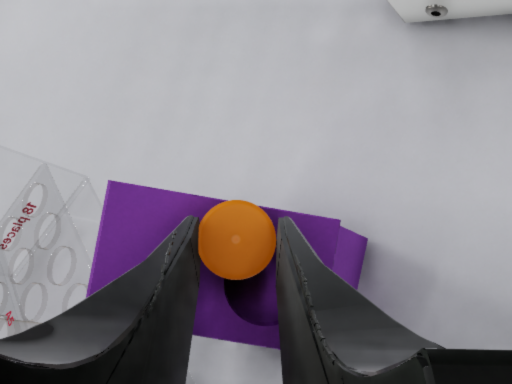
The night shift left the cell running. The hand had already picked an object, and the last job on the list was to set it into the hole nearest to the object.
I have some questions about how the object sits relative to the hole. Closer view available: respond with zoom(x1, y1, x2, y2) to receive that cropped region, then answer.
zoom(70, 60, 370, 360)
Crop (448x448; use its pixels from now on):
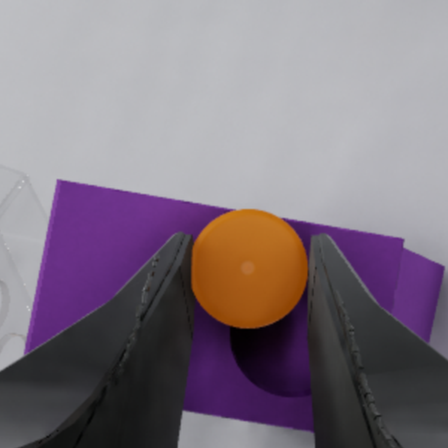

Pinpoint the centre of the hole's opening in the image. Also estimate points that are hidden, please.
(292, 333)

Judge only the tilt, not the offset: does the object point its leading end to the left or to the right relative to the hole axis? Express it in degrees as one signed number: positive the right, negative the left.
3

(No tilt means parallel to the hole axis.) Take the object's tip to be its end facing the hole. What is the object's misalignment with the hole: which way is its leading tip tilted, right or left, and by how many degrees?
Right, 3 degrees

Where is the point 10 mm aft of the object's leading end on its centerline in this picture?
(247, 267)

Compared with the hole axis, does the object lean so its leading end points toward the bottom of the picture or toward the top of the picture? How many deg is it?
3 deg down

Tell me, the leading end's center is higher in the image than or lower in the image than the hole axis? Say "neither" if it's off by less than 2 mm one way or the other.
higher

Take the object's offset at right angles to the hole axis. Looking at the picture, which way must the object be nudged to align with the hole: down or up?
Down

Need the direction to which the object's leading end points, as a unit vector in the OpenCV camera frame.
[0.02, 0.12, 0.99]

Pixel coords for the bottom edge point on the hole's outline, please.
(293, 397)

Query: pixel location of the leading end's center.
(250, 270)

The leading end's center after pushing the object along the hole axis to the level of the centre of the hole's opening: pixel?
(250, 269)

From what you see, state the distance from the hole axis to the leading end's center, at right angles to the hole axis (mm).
14
